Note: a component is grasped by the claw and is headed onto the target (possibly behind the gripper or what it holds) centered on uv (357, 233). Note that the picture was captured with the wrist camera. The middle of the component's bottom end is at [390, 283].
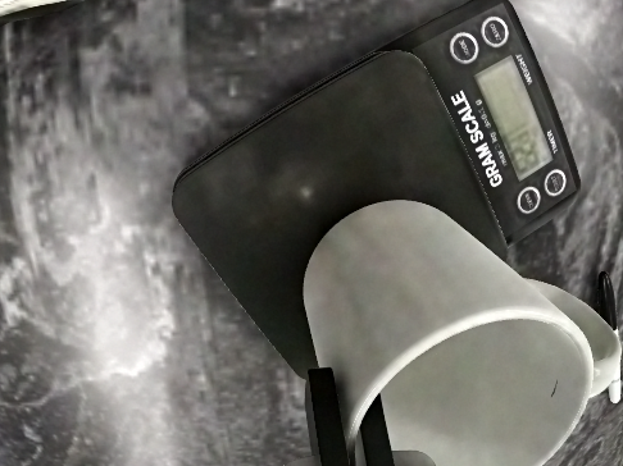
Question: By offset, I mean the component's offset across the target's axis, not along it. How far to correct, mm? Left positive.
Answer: 12.8 mm
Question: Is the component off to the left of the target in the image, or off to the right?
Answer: It's off to the right.
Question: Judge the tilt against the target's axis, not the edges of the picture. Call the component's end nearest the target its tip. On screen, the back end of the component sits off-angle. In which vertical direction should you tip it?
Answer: Up
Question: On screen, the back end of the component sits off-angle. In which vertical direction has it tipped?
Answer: Down
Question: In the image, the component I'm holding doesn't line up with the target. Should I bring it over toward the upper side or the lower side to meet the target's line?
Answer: upper
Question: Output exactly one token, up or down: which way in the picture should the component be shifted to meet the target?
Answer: up
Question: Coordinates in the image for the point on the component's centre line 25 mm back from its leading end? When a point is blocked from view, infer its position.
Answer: [407, 310]
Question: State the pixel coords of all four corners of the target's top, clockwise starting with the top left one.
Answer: [156, 196], [412, 37], [516, 265], [310, 392]
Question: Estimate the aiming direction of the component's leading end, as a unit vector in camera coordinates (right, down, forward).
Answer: [-0.17, -0.41, 0.90]
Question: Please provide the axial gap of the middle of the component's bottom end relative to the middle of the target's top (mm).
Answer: 13.4 mm
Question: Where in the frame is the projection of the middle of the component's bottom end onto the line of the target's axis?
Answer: [364, 243]
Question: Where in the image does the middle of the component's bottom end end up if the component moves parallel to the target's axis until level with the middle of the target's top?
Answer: [382, 271]
